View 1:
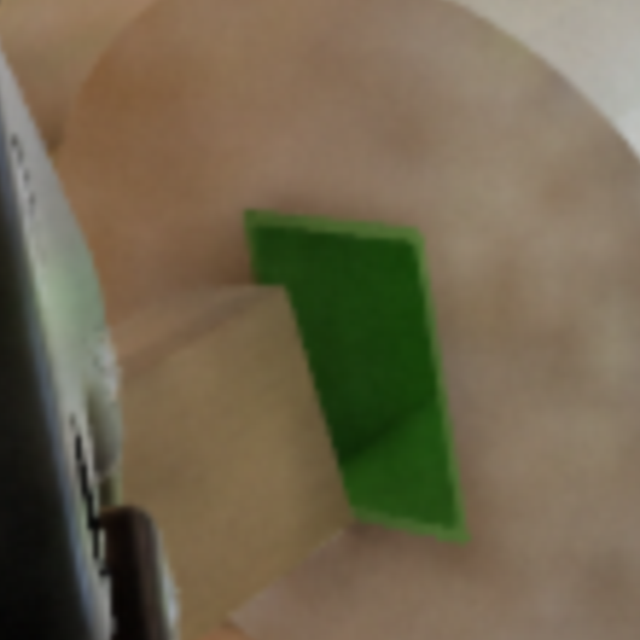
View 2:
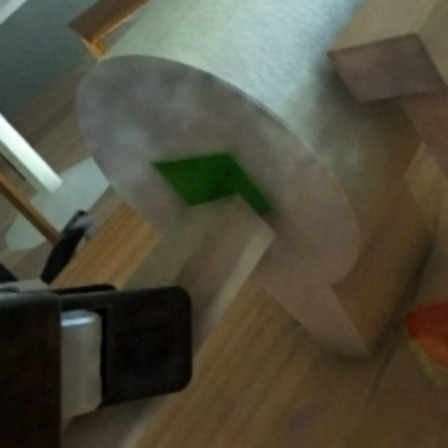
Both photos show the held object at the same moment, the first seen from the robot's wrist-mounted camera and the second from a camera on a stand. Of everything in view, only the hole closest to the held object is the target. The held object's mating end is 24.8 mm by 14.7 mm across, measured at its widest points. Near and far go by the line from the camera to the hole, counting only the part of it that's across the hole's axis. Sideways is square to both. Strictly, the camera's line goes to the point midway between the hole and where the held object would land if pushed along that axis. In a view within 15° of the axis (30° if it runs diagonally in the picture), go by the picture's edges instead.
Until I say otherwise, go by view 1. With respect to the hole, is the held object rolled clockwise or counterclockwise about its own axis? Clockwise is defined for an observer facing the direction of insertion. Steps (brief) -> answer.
Across its leading end, its midline runs from (230, 285) to (300, 518)
Matched to the hole, that would run from (245, 285) to (286, 516)
So it's rolled about 8° counterclockwise
Final answer: Counterclockwise
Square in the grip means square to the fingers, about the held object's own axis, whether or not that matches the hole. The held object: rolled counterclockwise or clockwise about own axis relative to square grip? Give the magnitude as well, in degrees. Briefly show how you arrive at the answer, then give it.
Across its leading end, its midline runs from (230, 285) to (300, 518)
Square in the fingers, that would run from (244, 285) to (286, 516)
So it's rolled about 8° counterclockwise
Final answer: Counterclockwise, 8°
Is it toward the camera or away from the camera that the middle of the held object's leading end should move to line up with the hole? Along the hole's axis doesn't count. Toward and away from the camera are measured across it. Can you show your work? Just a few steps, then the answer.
View 1: leading end at (266, 403), hole at (353, 375)
View 2: leading end at (229, 220), hole at (212, 186)
Let g be the gap along the axis, d the offset away from view 1's camera, and s the offset downward in view 1
s ≈ -2.4 mm
In view 1 it looks 8.5 mm out along the axis: 0.71 g + 0.7 d + 0.01 s = 8.5
In view 2 it looks 8.4 mm across the axis (right is positive): 1.0 d - 0.09 s = 8.4
Solving: g = 3.9 mm, d = 8.2 mm
Final answer: Toward
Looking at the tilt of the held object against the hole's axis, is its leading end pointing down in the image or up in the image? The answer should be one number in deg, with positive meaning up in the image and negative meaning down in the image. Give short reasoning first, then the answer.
Leading end at (266, 403)
10 mm back along its center line: (200, 446)
If it were straight, that would be at (200, 446)
The difference has a component of 0.1 px up in the image
At about 10.69 px/mm, that's 0.1 / 10.69 = 0.0 mm
Its rear end leans asin(0.0 / 10) = 0° that way
Final answer: 0
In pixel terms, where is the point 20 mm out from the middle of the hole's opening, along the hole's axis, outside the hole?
(220, 465)
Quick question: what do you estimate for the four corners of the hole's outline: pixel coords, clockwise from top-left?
(250, 223), (415, 241), (459, 530), (299, 493)
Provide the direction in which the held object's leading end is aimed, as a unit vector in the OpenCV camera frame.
[0.68, -0.35, 0.64]
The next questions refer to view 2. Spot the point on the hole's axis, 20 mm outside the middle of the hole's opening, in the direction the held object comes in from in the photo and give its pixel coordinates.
(167, 246)
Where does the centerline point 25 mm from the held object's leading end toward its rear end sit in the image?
(173, 298)
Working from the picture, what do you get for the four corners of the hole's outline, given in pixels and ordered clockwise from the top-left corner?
(153, 163), (228, 153), (273, 210), (197, 215)
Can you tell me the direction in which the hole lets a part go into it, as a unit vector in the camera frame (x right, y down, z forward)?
[0.42, -0.68, 0.60]
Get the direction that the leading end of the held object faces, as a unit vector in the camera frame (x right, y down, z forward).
[0.42, -0.68, 0.60]
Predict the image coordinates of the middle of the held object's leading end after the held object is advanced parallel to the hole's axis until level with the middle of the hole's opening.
(237, 209)
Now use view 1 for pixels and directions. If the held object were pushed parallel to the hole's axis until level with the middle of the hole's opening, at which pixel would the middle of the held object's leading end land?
(290, 387)
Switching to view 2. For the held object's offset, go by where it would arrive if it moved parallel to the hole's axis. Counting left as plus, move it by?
8.4 mm
